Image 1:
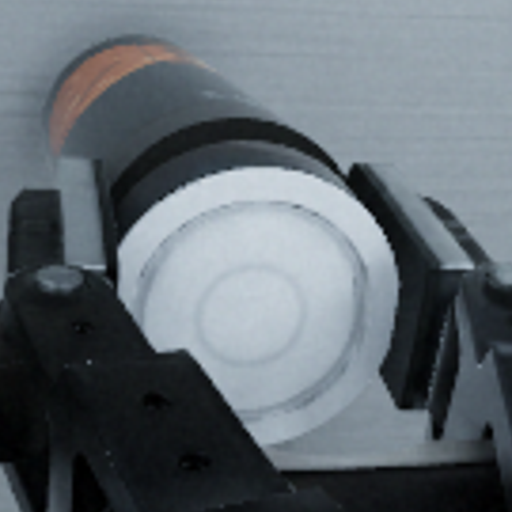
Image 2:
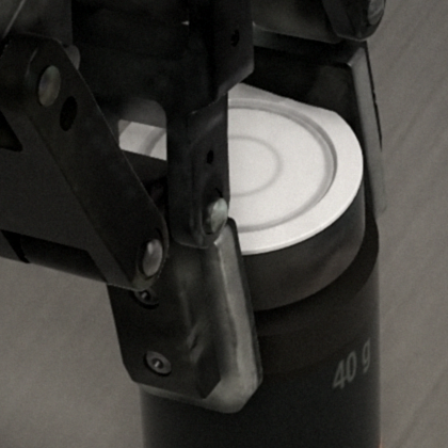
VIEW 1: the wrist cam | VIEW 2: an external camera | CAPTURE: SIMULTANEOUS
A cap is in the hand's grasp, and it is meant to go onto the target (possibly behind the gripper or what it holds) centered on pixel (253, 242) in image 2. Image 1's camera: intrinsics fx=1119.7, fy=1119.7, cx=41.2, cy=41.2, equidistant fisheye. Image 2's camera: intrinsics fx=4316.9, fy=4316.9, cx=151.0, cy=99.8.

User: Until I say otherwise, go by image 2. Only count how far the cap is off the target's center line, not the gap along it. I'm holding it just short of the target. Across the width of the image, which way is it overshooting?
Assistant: To the left.
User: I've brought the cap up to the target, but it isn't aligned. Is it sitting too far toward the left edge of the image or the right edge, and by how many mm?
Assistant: The left edge, 2.2 mm
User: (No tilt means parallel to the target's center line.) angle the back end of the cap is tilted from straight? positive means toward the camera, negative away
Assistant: -5°
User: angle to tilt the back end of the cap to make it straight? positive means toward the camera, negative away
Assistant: +5°
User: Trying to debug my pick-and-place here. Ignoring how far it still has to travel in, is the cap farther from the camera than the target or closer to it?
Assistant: Farther
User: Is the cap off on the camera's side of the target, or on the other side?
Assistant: the other side
